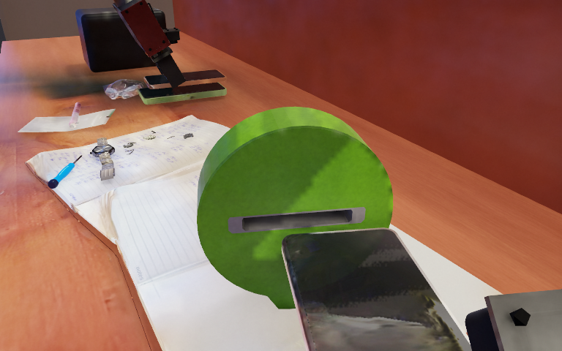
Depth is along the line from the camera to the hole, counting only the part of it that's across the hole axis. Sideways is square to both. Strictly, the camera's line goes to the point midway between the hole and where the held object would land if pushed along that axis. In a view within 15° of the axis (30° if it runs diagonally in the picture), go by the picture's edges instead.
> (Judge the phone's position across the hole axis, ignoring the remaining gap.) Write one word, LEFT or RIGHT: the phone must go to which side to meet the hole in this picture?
LEFT

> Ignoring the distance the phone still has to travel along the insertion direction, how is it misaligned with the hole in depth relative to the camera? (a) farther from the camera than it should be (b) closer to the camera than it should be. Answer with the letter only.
a

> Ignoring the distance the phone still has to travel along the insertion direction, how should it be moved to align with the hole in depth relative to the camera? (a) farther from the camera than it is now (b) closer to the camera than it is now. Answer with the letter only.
b

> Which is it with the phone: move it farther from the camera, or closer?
Move it closer to the camera, 10 mm.
